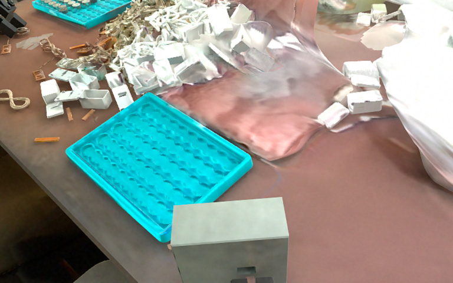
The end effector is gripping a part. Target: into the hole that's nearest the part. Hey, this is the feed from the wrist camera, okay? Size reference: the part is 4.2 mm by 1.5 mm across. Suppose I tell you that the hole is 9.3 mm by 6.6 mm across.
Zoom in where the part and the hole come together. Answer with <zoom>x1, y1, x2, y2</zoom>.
<zoom>180, 183, 280, 283</zoom>
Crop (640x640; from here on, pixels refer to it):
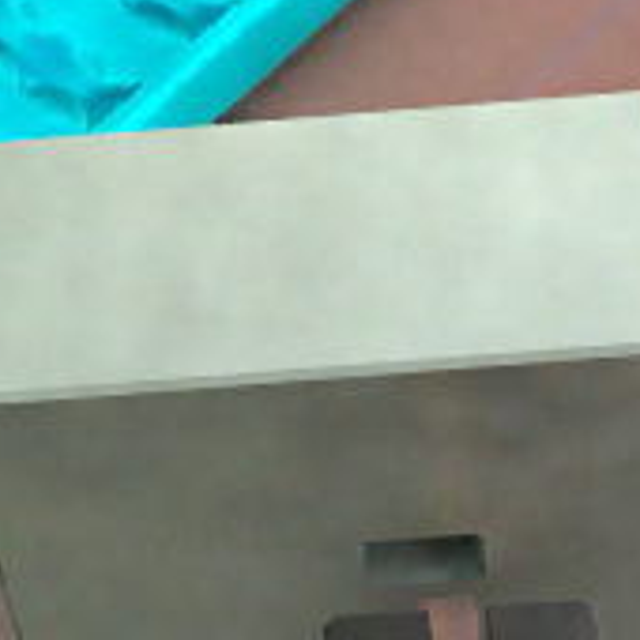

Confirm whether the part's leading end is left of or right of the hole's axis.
Right

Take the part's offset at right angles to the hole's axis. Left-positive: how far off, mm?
-1.5 mm

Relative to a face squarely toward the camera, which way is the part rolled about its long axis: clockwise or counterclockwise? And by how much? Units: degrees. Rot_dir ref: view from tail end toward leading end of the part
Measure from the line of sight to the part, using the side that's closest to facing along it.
Hard to tell from this view: probably between 15° clockwise and 16° counterclockwise. I'd look again from closer, or from another side.

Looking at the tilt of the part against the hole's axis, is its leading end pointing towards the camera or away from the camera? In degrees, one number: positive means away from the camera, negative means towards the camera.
4

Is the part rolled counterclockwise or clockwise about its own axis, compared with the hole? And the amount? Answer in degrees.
Hard to tell from this view: probably between 28° clockwise and 2° counterclockwise. A closer look or another angle would help.

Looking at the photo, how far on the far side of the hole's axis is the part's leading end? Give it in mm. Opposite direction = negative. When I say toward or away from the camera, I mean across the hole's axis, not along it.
3.8

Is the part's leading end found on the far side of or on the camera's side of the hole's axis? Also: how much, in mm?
Far side, 3.8 mm

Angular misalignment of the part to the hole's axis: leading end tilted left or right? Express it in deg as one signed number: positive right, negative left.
0
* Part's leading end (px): [446, 602]
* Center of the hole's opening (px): [422, 561]
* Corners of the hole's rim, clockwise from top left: [356, 542], [483, 533], [486, 578], [362, 588]
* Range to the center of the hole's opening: 19.2 cm
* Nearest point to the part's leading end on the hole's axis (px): [423, 578]
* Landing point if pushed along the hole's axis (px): [444, 585]
